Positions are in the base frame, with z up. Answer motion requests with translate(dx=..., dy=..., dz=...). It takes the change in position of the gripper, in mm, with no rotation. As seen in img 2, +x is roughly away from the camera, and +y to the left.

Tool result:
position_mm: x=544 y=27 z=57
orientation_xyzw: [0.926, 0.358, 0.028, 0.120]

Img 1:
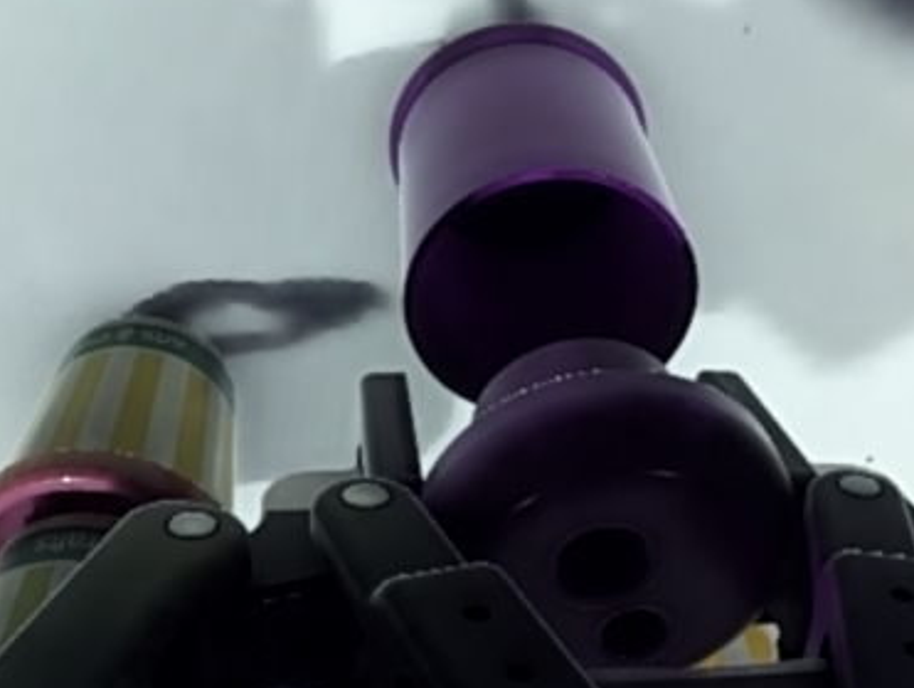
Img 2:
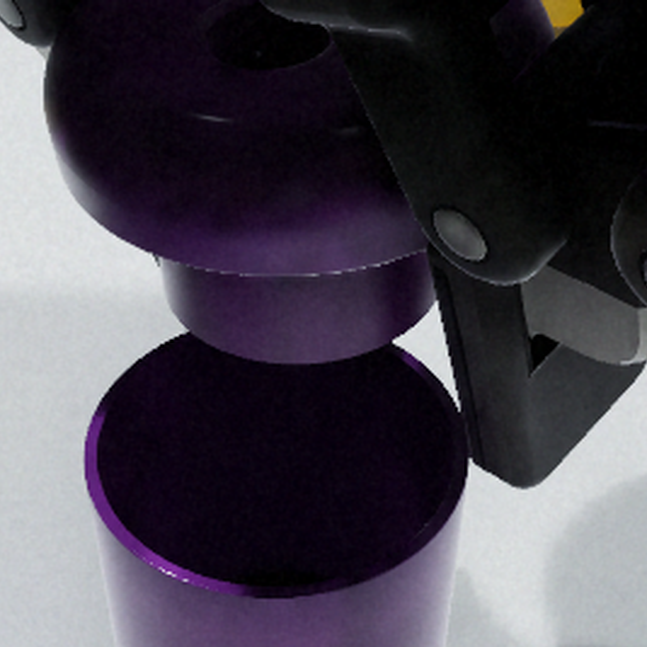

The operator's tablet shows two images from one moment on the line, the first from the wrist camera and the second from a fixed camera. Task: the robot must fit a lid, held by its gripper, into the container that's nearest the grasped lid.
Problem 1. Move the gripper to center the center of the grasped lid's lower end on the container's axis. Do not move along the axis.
translate(dx=-6, dy=4, dz=0)
